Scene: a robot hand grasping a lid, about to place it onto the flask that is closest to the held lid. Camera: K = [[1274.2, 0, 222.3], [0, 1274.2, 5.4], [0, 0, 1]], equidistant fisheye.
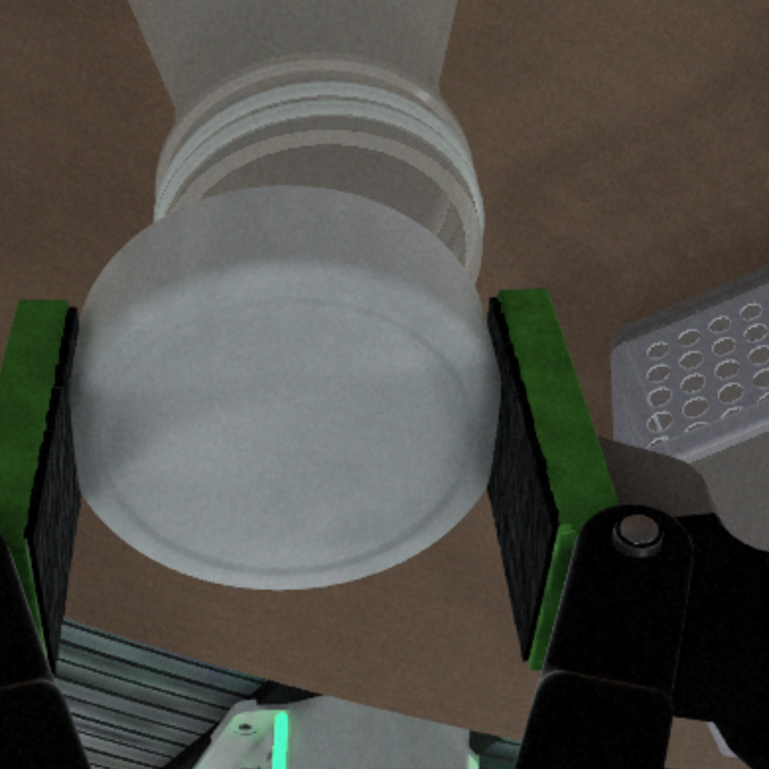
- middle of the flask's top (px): x=323, y=265
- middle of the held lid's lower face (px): x=282, y=356
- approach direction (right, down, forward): [0.01, -0.48, 0.88]
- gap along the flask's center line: 14.5 mm
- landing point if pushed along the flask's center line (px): x=279, y=285
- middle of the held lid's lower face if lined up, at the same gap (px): x=329, y=336
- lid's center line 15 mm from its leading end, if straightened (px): x=285, y=440

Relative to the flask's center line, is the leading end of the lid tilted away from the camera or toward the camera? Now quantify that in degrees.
away, 6°

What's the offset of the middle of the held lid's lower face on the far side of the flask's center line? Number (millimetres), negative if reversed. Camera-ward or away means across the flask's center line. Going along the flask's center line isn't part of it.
+3.2

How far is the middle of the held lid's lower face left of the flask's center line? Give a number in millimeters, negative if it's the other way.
+6.4

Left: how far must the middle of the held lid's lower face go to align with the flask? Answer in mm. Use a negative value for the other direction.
-6.4
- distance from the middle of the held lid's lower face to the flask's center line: 7.2 mm
